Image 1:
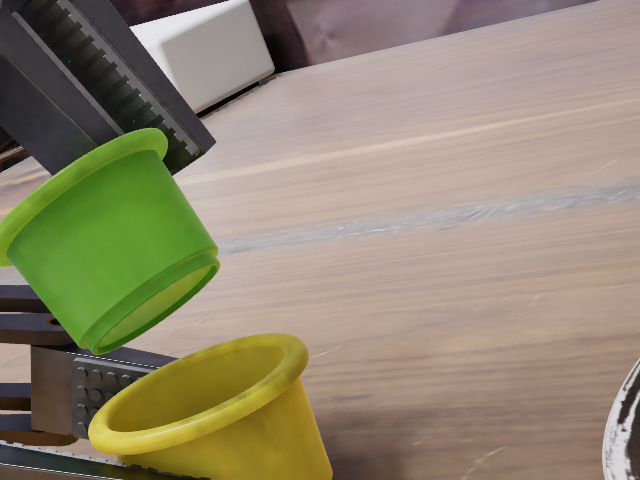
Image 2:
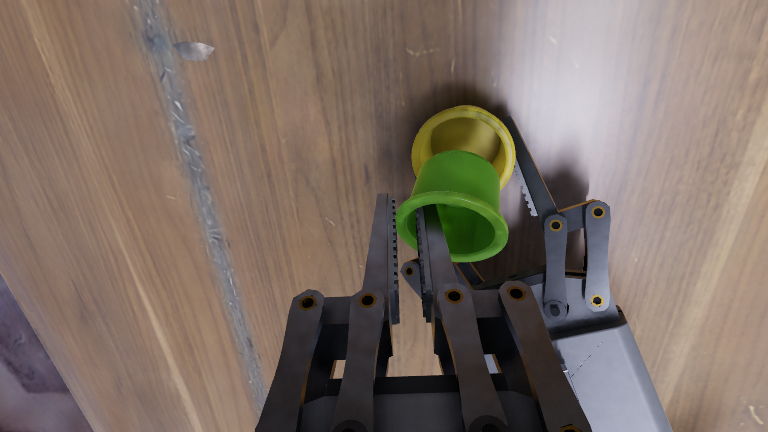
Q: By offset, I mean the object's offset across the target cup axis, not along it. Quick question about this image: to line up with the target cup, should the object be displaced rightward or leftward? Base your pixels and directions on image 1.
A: It should be displaced rightward.

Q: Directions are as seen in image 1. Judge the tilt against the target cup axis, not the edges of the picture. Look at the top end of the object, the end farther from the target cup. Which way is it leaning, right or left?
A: Left

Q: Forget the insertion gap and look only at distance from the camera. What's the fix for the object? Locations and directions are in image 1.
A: Move it toward the camera.

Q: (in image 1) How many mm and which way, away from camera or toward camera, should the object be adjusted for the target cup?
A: 1.5 mm toward the camera.

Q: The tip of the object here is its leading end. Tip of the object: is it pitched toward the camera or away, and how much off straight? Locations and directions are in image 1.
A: Toward, 23°

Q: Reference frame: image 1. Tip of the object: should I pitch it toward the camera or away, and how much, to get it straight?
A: Away, 23°

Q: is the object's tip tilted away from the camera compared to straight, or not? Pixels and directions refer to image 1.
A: no
